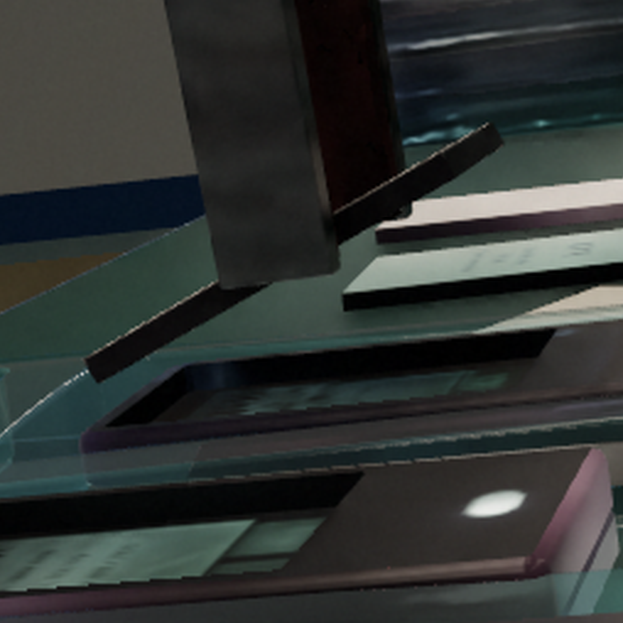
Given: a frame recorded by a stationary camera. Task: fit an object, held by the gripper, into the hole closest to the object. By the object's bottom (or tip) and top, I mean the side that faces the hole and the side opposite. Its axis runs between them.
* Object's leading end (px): (307, 260)
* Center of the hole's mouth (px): (339, 376)
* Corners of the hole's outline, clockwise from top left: (99, 428), (184, 365), (560, 328), (517, 389)
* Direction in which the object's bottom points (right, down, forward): [0.50, 0.86, 0.11]
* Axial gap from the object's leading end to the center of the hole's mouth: 21.8 mm
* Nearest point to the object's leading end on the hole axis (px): (319, 249)
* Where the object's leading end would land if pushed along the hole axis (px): (328, 390)
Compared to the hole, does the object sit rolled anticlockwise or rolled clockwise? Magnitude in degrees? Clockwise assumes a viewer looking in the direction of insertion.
0 degrees
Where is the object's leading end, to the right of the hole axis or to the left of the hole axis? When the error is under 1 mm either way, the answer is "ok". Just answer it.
Left
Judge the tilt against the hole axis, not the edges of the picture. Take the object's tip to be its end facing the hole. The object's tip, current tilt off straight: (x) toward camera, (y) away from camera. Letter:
x
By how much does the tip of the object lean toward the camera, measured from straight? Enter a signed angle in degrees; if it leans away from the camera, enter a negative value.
8°
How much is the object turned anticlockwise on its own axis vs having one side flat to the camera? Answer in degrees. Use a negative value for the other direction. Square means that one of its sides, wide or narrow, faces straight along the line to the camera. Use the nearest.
-18
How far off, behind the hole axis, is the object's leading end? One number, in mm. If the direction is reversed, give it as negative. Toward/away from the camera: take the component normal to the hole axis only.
-10.0
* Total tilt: 23 degrees
